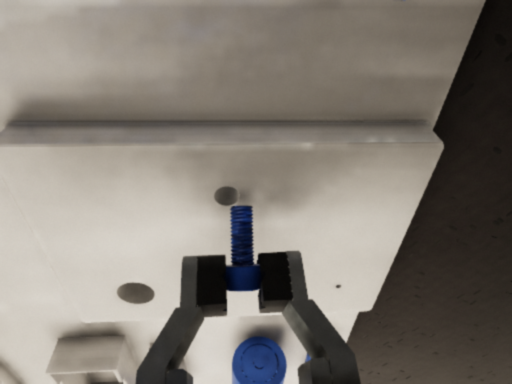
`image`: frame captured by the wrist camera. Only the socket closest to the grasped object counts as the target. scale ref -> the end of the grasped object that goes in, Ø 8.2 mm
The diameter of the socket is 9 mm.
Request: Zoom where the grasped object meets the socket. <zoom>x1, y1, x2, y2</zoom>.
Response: <zoom>170, 170, 300, 300</zoom>
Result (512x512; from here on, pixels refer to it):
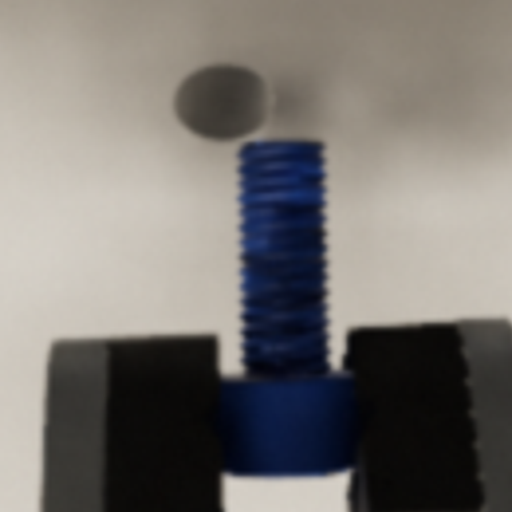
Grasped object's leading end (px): (281, 143)
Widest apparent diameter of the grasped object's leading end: 92 px
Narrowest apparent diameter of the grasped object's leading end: 9 px
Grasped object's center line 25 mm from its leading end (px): (287, 428)
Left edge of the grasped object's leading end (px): (235, 144)
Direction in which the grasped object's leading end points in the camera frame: [-0.03, -0.99, 0.14]
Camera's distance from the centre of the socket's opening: 12.6 cm
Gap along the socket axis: 6 mm
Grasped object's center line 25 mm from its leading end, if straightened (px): (291, 364)
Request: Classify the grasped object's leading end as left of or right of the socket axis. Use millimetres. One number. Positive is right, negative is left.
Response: 5
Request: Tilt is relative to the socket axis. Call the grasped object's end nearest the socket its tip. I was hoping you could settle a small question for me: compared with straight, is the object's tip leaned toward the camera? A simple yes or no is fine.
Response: Yes
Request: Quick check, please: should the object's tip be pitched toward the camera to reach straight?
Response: No
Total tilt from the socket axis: 42°
